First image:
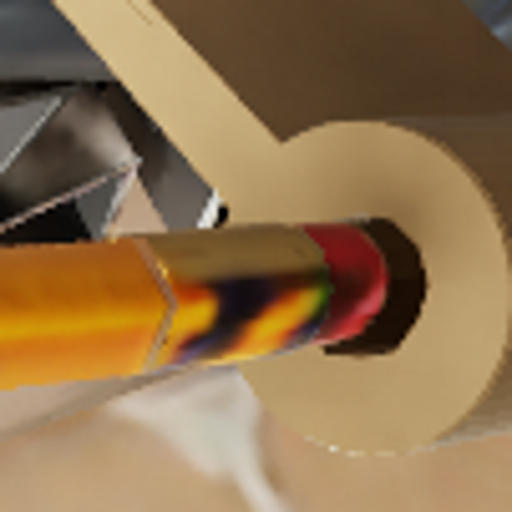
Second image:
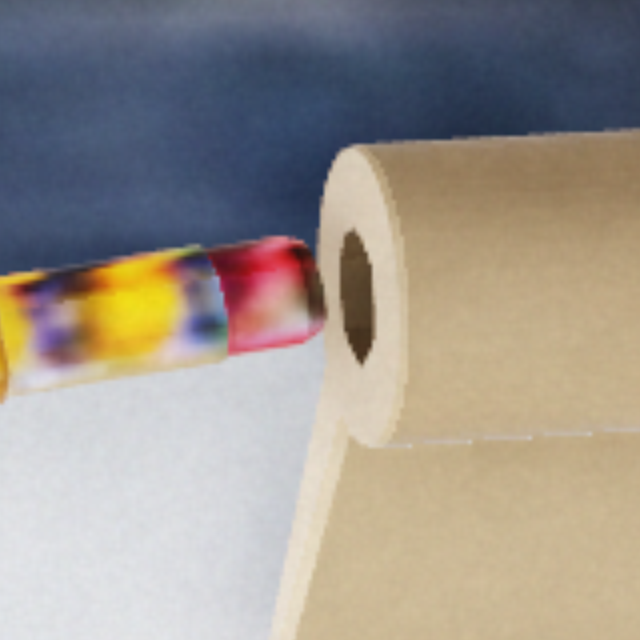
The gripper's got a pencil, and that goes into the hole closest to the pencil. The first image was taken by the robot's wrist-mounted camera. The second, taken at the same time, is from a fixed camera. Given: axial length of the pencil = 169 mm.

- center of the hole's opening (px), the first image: (359,287)
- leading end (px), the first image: (347,281)
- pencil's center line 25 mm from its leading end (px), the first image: (97,304)
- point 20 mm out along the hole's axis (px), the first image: (190,305)
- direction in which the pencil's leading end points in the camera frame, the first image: [0.65, 0.03, 0.76]
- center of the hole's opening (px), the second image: (357,296)
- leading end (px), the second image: (314,288)
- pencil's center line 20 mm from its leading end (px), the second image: (30,328)
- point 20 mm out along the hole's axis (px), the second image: (71,313)
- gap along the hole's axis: 2.8 mm
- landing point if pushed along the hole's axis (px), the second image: (354,285)
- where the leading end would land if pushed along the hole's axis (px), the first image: (369,278)
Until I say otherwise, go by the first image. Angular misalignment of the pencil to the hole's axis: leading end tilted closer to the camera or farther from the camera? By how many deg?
closer, 5°
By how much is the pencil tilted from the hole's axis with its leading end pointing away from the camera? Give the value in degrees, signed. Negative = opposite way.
-5
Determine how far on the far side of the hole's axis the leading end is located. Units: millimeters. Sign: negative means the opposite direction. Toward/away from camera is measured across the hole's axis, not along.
-0.8
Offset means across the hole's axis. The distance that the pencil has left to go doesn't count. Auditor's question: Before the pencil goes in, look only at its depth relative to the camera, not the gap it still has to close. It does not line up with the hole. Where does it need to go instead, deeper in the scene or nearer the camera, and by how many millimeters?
Deeper in the scene, 0.8 mm
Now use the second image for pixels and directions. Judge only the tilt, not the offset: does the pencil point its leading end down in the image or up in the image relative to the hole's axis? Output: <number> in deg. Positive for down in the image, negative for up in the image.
-5
